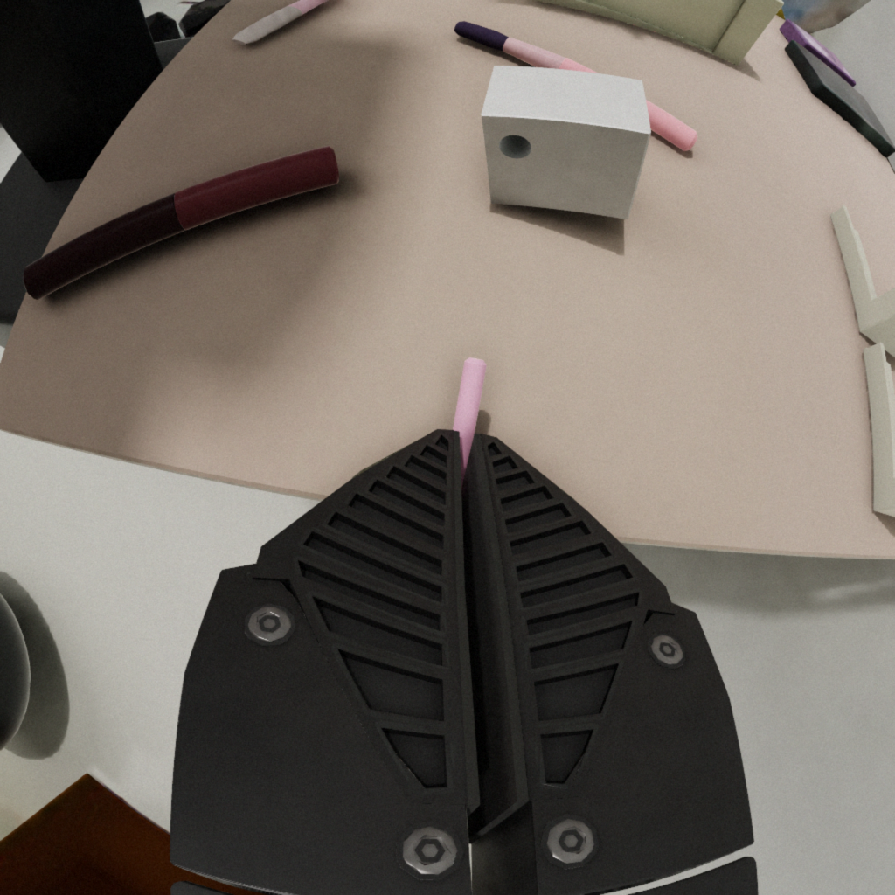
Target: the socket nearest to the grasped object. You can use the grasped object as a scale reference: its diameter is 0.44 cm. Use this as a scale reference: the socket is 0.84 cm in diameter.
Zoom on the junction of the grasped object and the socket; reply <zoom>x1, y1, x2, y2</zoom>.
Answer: <zoom>190, 0, 710, 520</zoom>
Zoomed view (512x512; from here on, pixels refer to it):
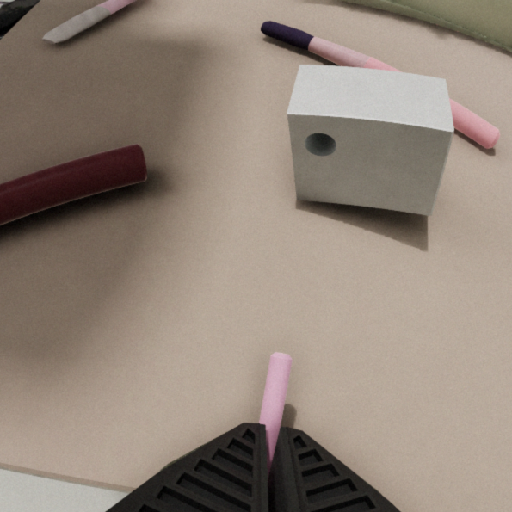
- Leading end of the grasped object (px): x=282, y=353
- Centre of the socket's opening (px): x=320, y=144
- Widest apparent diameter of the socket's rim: 32 px
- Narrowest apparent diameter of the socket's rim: 23 px
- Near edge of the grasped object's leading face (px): x=282, y=354
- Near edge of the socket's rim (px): x=322, y=133
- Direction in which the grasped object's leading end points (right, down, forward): [0.16, -0.95, -0.27]
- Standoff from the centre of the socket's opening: 62.4 mm
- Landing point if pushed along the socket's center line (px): x=318, y=146

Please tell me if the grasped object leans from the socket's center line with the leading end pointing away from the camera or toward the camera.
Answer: Toward

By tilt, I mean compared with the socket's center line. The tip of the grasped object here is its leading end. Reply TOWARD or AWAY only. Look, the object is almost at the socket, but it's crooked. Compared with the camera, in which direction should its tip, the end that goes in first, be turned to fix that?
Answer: AWAY

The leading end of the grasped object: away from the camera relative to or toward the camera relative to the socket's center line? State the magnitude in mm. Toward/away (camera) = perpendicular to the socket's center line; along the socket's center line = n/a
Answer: 0.6 mm away
